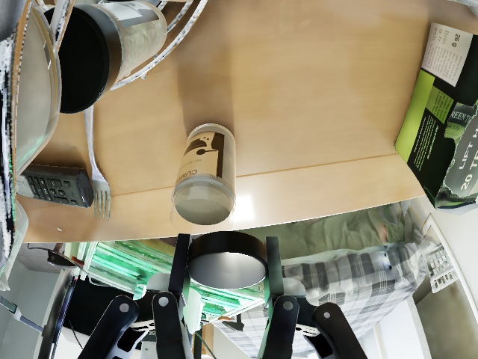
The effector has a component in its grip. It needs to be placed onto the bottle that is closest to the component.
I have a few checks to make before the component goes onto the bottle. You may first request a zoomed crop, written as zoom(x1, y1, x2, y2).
zoom(130, 160, 300, 330)
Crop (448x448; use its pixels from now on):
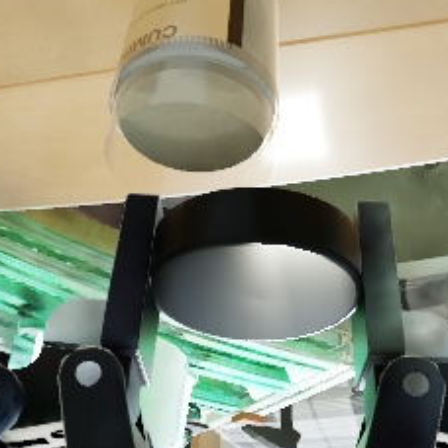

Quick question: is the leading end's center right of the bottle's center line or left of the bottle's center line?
right

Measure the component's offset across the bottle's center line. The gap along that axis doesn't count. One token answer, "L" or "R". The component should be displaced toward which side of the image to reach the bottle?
L

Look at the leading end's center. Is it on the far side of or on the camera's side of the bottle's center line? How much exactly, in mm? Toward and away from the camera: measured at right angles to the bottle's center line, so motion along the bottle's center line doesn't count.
far side, 4.0 mm

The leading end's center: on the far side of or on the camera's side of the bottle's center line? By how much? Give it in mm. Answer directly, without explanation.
far side, 4.0 mm

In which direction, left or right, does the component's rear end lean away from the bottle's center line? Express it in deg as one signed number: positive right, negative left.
0

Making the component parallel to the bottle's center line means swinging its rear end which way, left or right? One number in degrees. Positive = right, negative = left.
0

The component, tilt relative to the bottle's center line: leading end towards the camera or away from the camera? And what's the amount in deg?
away, 1°
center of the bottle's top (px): (192, 124)
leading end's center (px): (256, 249)
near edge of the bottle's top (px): (193, 68)
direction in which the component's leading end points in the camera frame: [-0.02, -0.64, 0.77]
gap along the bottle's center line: 32.0 mm
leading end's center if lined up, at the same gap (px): (179, 234)
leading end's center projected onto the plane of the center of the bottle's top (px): (258, 140)
